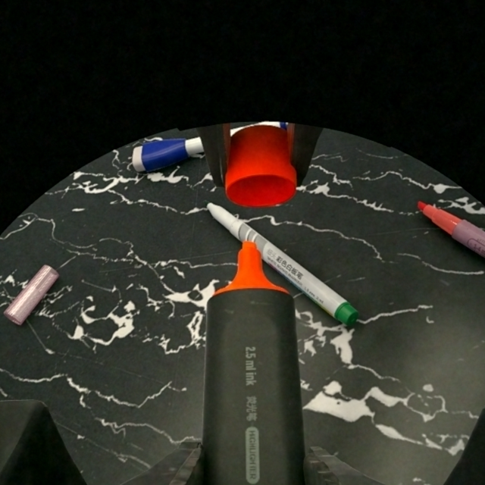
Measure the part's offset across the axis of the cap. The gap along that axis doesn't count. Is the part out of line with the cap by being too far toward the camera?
Yes
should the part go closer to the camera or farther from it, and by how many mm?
farther from the camera, 2.2 mm
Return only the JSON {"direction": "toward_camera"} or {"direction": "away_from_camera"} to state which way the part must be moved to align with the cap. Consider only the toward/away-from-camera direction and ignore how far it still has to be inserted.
{"direction": "away_from_camera"}
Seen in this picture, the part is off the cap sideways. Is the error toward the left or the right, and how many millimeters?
Toward the left, 4.3 mm
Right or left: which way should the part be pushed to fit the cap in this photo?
It should be pushed to the right.
